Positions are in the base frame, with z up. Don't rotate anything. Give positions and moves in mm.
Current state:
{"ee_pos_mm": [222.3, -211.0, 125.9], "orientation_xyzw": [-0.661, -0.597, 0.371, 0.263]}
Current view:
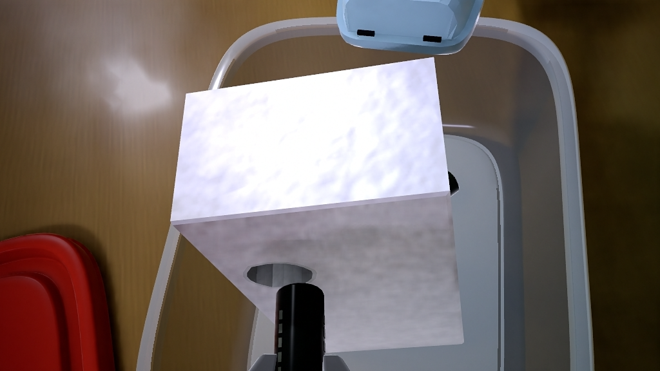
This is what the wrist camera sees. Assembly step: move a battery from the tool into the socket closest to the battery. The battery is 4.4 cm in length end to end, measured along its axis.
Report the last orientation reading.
[-0.661, -0.597, 0.371, 0.263]
